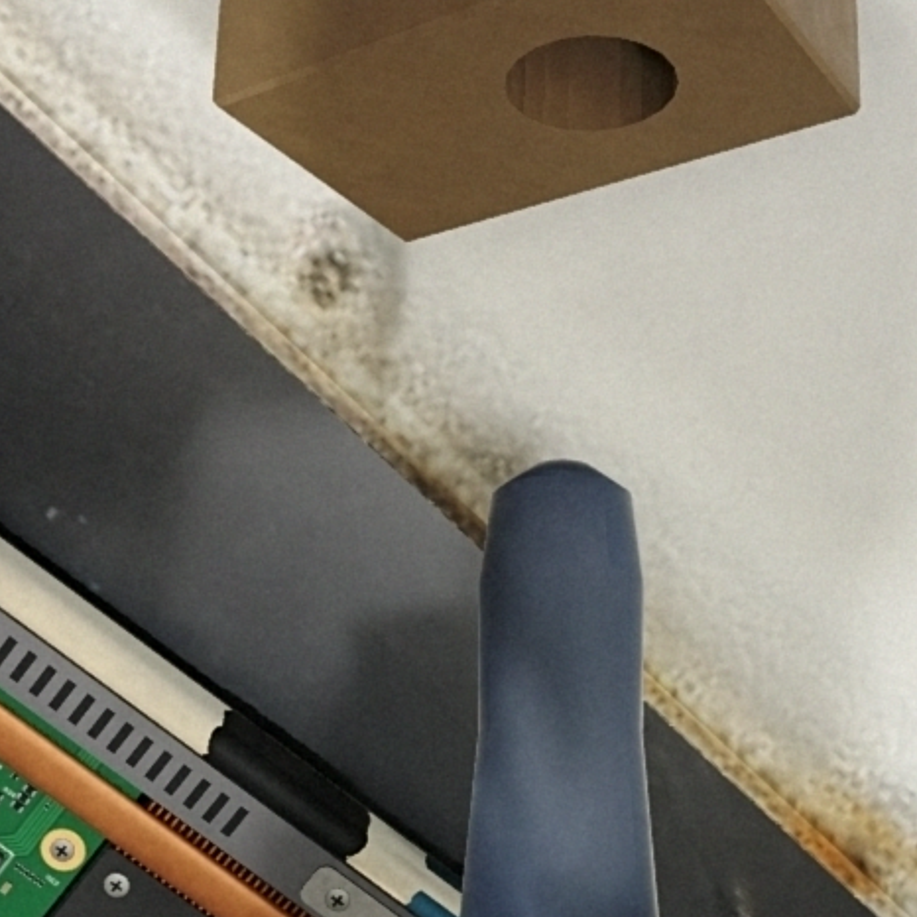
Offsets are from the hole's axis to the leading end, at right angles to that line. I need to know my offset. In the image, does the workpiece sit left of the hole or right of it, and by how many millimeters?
Left of it, 2 mm
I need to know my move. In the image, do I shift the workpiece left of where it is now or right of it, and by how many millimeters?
Right of it, 2 mm
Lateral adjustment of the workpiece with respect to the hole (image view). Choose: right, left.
Right
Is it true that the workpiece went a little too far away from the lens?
Yes
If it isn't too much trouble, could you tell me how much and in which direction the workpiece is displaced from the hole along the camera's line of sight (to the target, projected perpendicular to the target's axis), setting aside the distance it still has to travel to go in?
4 mm away from the camera
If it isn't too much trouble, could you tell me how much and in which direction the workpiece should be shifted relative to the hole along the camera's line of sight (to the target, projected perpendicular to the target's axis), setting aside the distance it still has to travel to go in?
4 mm toward the camera
